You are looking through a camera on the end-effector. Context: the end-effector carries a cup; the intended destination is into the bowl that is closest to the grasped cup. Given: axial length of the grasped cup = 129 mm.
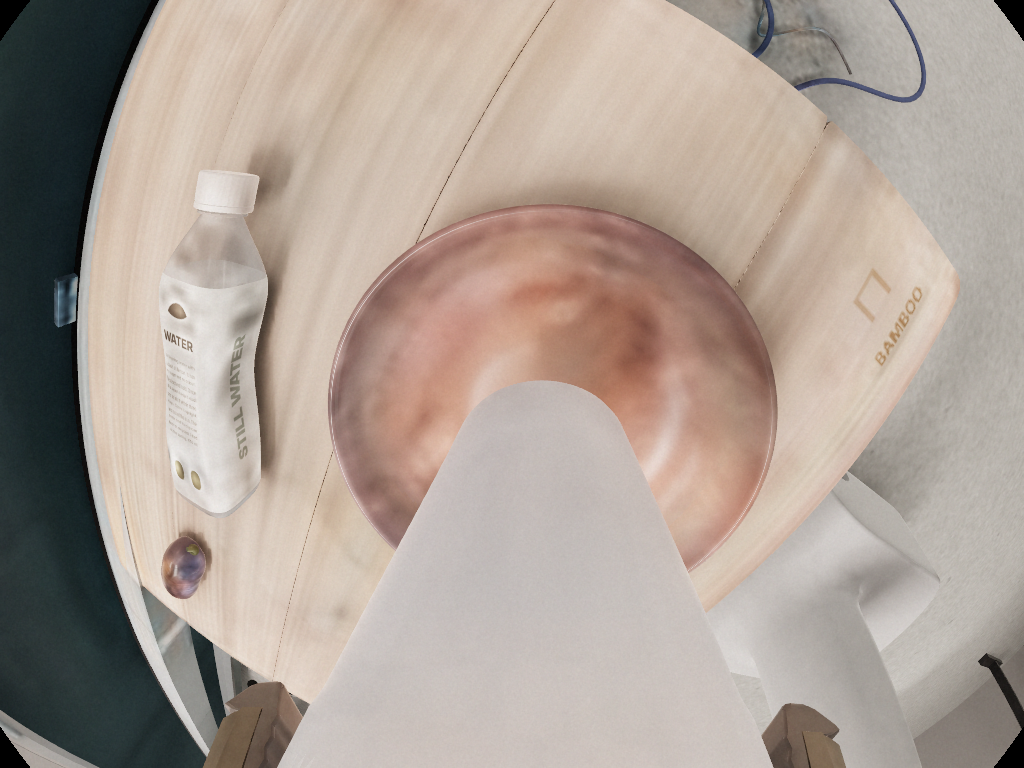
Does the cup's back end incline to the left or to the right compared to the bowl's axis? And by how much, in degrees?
5° right
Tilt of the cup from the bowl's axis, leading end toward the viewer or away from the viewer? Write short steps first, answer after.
Leading end at [542, 449]
50 mm back along its center line: [539, 563]
If it were straight, that would be at [528, 539]
The difference has a component of 24.8 px away from the viewer
At about 2.55 px/mm, that's 24.8 / 2.55 = 9.7 mm
Its back end leans asin(9.7 / 50) = 11° that way, so its leading end points toward the viewer
Answer: Toward
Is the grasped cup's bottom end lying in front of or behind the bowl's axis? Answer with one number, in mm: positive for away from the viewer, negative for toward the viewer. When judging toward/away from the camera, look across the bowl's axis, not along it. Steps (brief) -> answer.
Leading end at [542, 449], bowl at [546, 460]
Gap along the axis ≈ 20.0 mm
Pushed straight in, it lands at [545, 425]
Its miss has a component of 35.1 px toward the viewer
Scale that way ≈ 2.08 px/mm
Offset = 35.1 / 2.08 = 16.9 mm
Answer: -16.9
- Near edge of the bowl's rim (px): [573, 214]
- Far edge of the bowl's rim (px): [525, 608]
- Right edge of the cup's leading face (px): [622, 454]
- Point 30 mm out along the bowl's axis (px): [542, 502]
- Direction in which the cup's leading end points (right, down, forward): [0.06, -0.54, 0.84]
